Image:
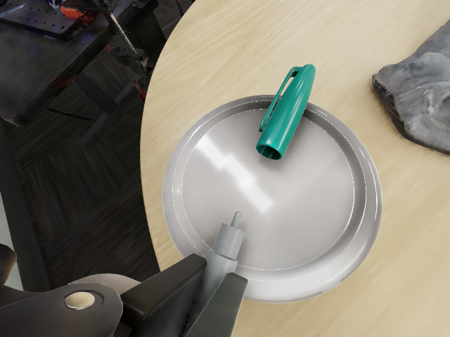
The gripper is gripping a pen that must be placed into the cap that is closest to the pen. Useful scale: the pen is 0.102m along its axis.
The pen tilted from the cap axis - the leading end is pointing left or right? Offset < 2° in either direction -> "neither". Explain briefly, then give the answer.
Leading end at [239, 211]
30 mm back along its center line: [209, 294]
If it were straight, that would be at [201, 289]
The difference has a component of 8.8 px right
At about 2.95 px/mm, that's 8.8 / 2.95 = 3.0 mm
Its rear end leans asin(3.0 / 30) = 6° that way, so its leading end points left
Final answer: Left
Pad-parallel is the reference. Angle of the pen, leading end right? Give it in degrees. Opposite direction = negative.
0
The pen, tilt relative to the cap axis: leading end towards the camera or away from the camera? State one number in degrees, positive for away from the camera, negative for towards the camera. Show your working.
Leading end at [239, 211]
30 mm back along its center line: [209, 294]
If it were straight, that would be at [201, 289]
The difference has a component of 1.1 px towards the camera
At about 1.03 px/mm, that's 1.1 / 1.03 = 1.1 mm
Its rear end leans asin(1.1 / 30) = 2° that way, so its leading end points away from the camera
Final answer: 2
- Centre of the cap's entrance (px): [268, 152]
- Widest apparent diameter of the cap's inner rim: 25 px
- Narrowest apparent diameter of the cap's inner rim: 11 px
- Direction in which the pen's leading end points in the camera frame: [0.37, -0.88, 0.31]
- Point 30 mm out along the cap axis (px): [237, 215]
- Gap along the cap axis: 28.2 mm
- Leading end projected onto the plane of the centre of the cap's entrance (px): [268, 152]
